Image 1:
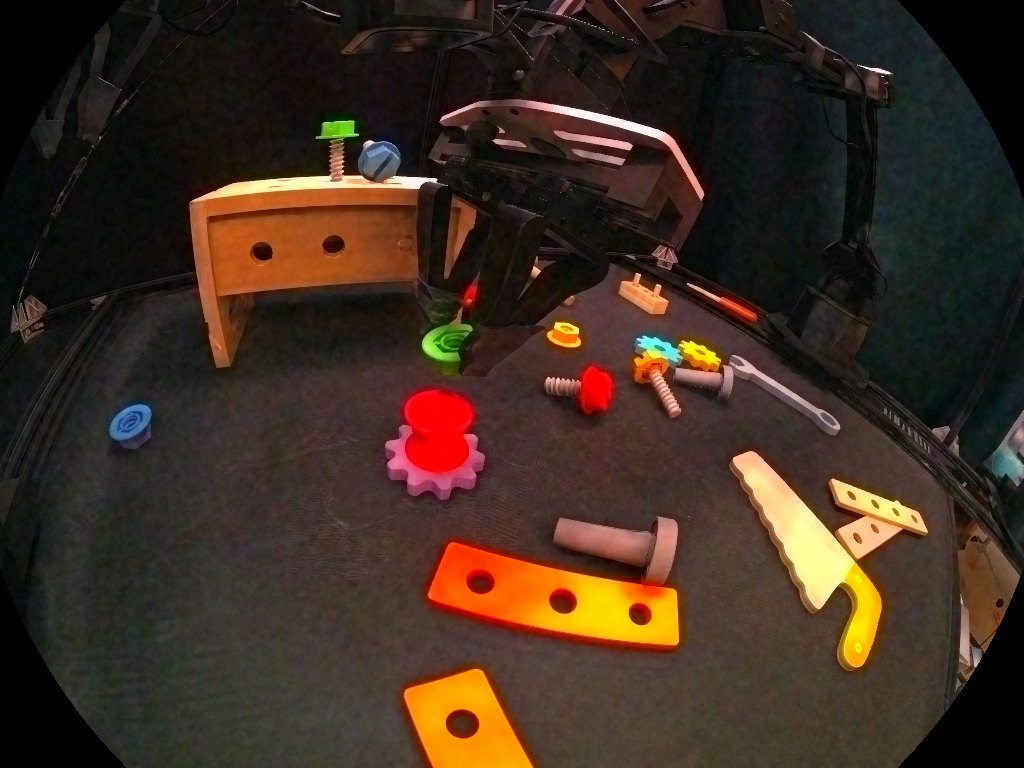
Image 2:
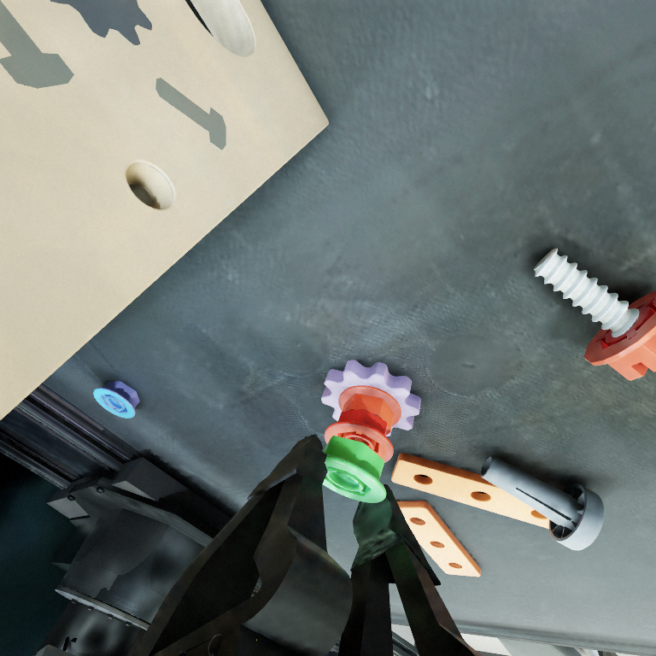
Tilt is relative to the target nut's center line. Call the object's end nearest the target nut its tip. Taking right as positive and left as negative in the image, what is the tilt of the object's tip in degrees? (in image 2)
6°
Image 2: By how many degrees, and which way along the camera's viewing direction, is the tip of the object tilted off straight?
7° toward the camera
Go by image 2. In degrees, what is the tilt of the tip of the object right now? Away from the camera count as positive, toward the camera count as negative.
-7°
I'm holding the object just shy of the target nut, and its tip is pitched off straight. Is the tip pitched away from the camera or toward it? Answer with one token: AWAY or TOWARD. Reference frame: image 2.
TOWARD
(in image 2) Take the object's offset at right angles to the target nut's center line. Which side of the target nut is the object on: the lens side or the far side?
the lens side
